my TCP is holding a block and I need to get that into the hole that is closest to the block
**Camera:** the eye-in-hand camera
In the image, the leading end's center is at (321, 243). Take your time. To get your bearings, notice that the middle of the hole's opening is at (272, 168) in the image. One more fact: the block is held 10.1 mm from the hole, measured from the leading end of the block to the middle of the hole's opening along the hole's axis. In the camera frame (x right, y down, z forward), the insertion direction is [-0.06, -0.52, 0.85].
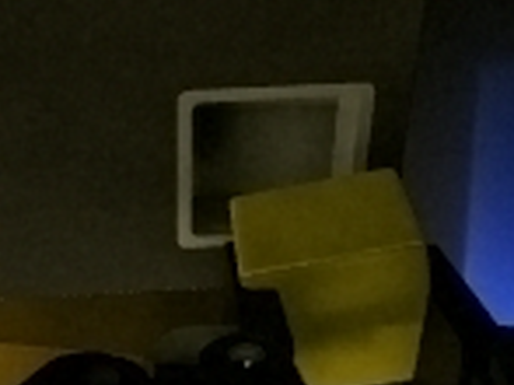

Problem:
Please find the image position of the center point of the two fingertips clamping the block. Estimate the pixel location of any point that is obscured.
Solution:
(326, 297)
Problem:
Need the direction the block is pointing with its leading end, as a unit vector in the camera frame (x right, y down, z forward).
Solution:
[-0.01, -0.51, 0.86]
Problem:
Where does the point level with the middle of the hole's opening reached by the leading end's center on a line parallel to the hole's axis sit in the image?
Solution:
(309, 209)
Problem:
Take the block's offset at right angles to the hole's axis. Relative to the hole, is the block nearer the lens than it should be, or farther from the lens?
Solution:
Farther
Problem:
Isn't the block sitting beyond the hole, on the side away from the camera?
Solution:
Yes
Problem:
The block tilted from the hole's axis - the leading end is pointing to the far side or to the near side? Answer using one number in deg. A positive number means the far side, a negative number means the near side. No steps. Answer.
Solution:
1.7
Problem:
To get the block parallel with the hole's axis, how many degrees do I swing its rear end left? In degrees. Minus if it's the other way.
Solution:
-2.9
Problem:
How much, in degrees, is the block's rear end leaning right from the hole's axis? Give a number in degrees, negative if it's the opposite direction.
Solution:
-2.9
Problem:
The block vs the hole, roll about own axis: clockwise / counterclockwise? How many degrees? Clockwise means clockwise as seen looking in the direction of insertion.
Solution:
counterclockwise, 11.8°
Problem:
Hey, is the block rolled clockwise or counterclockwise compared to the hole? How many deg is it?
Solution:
counterclockwise, 11.8°
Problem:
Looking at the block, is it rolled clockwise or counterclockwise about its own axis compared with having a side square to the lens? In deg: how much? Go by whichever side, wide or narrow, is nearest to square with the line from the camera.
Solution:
clockwise, 4.1°
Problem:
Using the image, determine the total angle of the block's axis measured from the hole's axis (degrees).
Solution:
3.4°
